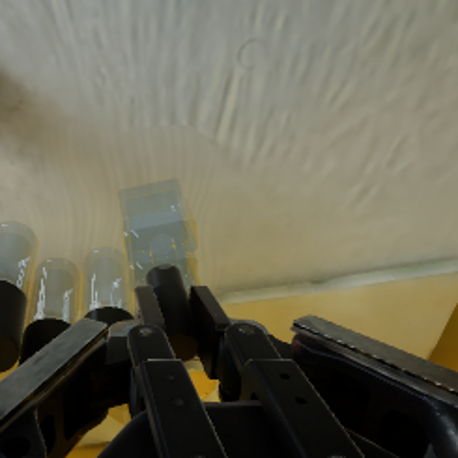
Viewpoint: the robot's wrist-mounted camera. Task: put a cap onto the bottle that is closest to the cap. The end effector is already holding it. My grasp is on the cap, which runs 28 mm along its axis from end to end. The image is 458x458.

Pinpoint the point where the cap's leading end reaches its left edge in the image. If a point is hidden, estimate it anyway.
[144, 304]

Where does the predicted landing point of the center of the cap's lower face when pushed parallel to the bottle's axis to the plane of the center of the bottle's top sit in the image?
[159, 270]

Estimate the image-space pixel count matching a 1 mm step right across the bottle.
2.2

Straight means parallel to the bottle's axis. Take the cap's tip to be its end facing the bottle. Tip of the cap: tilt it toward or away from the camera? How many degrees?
Away, 4.3°

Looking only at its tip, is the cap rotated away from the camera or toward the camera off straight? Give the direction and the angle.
Toward the camera, 4.3°

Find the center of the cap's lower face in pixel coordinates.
[165, 300]

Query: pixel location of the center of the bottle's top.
[164, 258]

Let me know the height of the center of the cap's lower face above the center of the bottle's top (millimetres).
21.8 mm

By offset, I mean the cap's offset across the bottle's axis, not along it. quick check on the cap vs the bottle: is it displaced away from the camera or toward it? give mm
away from the camera, 6.2 mm

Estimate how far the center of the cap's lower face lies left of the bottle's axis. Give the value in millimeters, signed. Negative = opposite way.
3.5

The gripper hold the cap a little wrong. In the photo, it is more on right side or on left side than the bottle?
Left side
